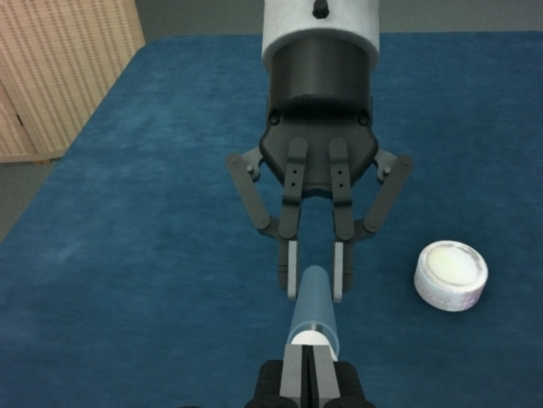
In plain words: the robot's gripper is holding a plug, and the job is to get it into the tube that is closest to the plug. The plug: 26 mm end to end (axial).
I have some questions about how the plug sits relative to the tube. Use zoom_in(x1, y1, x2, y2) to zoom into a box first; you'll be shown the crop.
zoom_in(260, 300, 360, 400)
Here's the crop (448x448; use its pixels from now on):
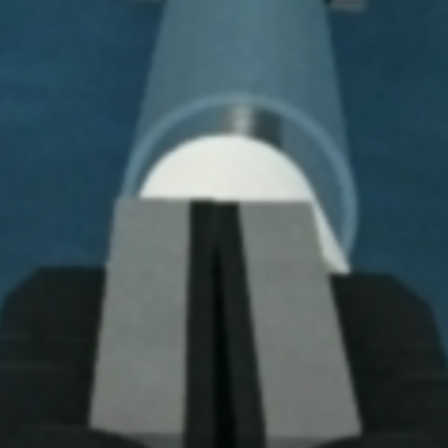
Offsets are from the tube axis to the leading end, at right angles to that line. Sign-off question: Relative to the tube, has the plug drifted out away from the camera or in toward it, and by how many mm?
In toward the camera, 3.1 mm
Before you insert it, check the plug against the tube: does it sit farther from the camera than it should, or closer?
Closer
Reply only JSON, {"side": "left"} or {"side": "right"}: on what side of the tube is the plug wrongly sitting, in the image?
{"side": "left"}
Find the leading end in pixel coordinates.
[227, 222]
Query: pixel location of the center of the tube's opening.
[238, 211]
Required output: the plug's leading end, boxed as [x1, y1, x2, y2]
[134, 131, 320, 312]
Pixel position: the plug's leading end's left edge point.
[134, 218]
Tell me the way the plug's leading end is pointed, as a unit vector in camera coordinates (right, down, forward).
[0.08, -0.07, 0.99]
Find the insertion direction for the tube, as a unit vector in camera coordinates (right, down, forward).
[0.09, 0.02, 1.00]
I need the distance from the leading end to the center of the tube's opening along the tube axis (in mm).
14.4 mm
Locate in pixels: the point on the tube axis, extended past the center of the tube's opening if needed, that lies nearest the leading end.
[237, 260]
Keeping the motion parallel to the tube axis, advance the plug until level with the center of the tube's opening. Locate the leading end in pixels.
[228, 176]
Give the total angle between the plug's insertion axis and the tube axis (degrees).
5.1°
